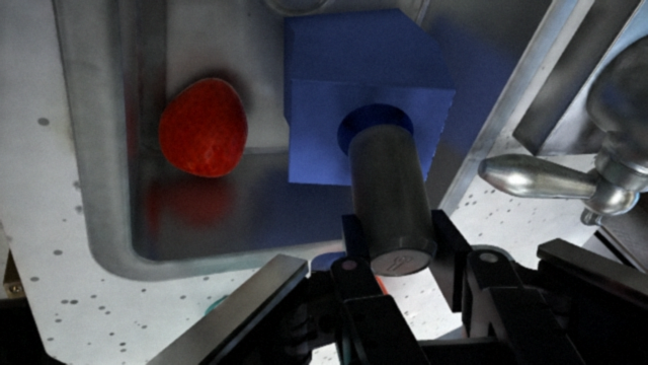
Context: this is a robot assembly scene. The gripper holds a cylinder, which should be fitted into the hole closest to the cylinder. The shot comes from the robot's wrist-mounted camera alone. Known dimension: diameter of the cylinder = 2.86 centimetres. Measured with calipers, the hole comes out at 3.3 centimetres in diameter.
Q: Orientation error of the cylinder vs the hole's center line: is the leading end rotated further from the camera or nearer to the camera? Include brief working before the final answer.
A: If it were straight, the cylinder would be seen about 41° from end-on
It's seen about 51° from end-on
Its tail end leans 51 - 41 = 10° further from the camera, so its leading end points nearer to the camera
Answer: Nearer
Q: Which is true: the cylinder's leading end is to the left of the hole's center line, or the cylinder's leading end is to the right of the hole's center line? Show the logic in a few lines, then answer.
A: Leading end at (381,145), hole at (375,135)
Gap along the axis ≈ 5.2 mm
Pushed straight in, it lands at (379,137)
Its miss has a component of 4.4 px to the right
Scale that way ≈ 2.33 px/mm
Offset = 4.4 / 2.33 = 1.9 mm
Answer: Right
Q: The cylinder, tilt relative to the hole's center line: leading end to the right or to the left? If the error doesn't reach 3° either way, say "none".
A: none
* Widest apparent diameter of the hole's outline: 77 px
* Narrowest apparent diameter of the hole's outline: 59 px
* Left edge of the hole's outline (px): (337,141)
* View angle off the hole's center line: 39°
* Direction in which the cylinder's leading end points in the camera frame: [-0.05, -0.82, 0.57]
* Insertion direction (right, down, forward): [0.00, -0.71, 0.71]
